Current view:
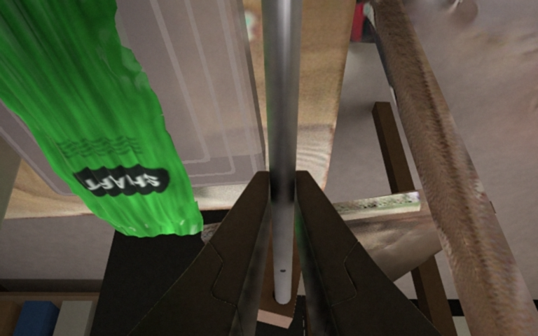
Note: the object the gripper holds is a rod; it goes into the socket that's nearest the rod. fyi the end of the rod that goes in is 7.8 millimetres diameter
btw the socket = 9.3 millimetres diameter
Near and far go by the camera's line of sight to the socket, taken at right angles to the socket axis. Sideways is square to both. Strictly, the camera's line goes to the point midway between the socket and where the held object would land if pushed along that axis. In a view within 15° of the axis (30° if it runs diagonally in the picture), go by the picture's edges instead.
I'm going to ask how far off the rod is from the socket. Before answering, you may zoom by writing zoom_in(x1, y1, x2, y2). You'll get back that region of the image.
zoom_in(230, 236, 330, 336)
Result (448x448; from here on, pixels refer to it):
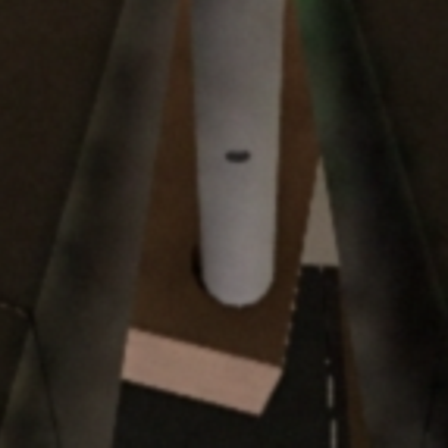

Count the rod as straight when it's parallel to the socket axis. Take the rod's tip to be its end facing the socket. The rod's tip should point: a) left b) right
a

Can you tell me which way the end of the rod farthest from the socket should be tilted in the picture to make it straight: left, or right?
Right

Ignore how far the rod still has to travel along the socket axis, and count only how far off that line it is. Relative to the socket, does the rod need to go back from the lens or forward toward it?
Back from the lens, 4.0 mm.

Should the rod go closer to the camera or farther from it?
Farther

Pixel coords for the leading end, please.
(237, 273)

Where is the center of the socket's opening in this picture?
(229, 262)

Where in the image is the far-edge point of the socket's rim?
(243, 226)

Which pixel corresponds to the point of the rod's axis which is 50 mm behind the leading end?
(236, 71)

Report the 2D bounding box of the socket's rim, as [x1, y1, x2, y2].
[190, 223, 268, 302]

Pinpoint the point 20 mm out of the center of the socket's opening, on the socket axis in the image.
(254, 196)

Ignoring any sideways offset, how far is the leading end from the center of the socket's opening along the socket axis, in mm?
8.4 mm

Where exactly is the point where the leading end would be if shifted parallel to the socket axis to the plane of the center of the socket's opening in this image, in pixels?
(227, 298)

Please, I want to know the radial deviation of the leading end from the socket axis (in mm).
4.2 mm
